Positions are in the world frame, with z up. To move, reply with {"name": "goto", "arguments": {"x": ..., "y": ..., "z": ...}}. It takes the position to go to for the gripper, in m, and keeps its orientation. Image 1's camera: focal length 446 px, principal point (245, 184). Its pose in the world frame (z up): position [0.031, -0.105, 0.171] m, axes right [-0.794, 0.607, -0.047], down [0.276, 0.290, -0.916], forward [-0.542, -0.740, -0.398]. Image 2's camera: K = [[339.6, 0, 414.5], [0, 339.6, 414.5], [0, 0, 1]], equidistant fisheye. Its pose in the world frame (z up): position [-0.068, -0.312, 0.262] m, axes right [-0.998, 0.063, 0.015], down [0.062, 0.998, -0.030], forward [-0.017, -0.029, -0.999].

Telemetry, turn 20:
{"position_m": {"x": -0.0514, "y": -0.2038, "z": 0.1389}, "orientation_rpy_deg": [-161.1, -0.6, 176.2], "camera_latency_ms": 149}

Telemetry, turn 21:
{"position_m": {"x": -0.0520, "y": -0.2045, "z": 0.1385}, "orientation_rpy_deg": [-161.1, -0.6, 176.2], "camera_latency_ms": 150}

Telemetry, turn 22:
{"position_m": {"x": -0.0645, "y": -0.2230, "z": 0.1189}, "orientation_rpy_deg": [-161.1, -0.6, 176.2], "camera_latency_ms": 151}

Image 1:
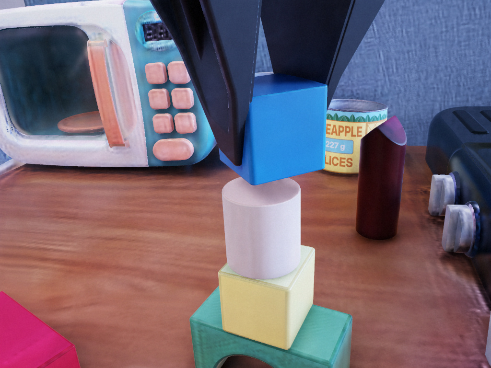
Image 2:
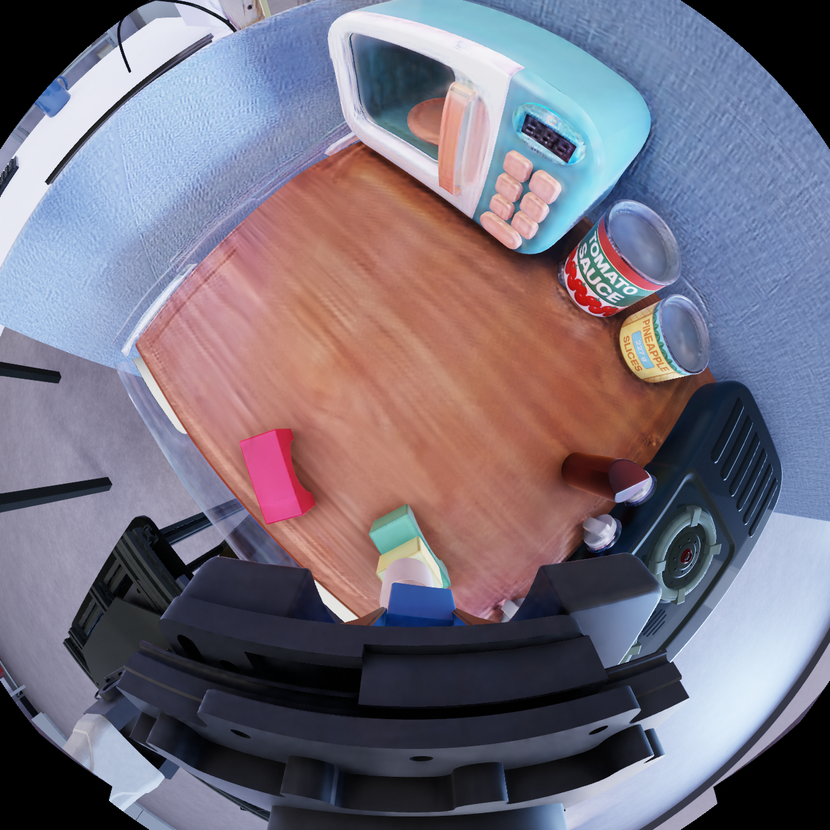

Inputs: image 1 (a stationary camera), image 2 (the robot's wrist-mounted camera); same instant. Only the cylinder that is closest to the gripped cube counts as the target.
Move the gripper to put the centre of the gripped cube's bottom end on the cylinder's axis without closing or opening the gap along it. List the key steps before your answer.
Now at {"x": -0.0645, "y": -0.2230, "z": 0.1189}
Move by {"x": 0.0050, "y": 0.0002, "z": 0.0000}
x: -0.0645 + 0.0050 = -0.0595
y: -0.2230 + 0.0002 = -0.2228
z: 0.1189 + 0.0000 = 0.1189
Final answer: {"name": "goto", "arguments": {"x": -0.0595, "y": -0.2228, "z": 0.1189}}

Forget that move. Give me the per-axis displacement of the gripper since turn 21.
{"x": -0.0125, "y": -0.0185, "z": -0.0196}

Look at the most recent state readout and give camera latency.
151 ms

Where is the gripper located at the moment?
{"x": -0.0645, "y": -0.2230, "z": 0.1189}

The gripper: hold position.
{"name": "goto", "arguments": {"x": -0.0645, "y": -0.2230, "z": 0.1189}}
